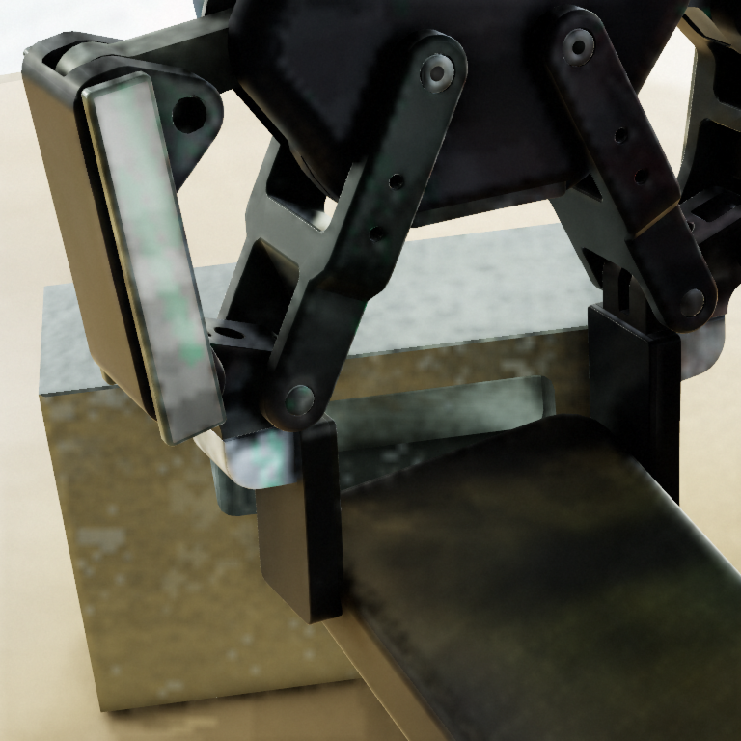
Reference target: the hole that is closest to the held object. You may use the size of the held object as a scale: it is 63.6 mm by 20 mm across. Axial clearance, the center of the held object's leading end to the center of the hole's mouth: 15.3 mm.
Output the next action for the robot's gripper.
Tilt the held object's tail end 19 deg left and 7 deg toward the camera, pivoting on its leading end. Move the held object 8.5 mm left and 1.7 mm toward the camera. Then push it straight in.

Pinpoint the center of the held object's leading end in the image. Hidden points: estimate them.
(439, 489)

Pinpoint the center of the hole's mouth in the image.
(384, 446)

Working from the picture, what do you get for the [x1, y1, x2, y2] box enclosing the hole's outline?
[203, 372, 559, 518]

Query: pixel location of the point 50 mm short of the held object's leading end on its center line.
(575, 654)

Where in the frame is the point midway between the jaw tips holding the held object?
(474, 574)

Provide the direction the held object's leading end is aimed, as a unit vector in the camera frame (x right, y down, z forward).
[-0.44, -0.52, 0.73]

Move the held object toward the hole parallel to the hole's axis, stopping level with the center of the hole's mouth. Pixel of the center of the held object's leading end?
(429, 444)

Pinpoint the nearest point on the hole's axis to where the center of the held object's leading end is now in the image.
(393, 491)

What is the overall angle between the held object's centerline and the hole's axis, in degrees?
20 deg
